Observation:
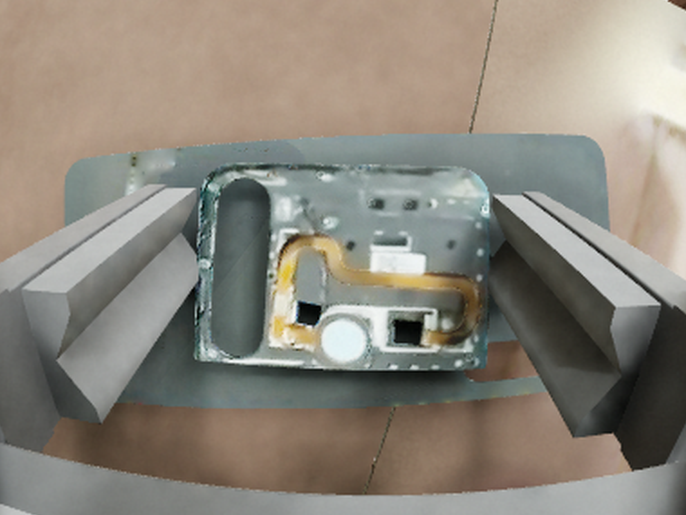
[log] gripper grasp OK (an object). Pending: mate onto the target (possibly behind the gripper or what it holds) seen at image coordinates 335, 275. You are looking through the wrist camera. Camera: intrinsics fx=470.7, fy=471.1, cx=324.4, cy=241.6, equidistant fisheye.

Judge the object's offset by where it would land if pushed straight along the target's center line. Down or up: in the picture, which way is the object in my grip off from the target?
up
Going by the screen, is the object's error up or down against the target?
The error is up on the screen.
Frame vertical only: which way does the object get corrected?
Toward the bottom
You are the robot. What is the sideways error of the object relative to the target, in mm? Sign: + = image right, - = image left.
+2 mm
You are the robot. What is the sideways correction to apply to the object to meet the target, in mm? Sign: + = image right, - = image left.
-2 mm
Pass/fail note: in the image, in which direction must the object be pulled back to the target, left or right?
Left
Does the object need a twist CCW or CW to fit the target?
It needs a 4° twist CCW.
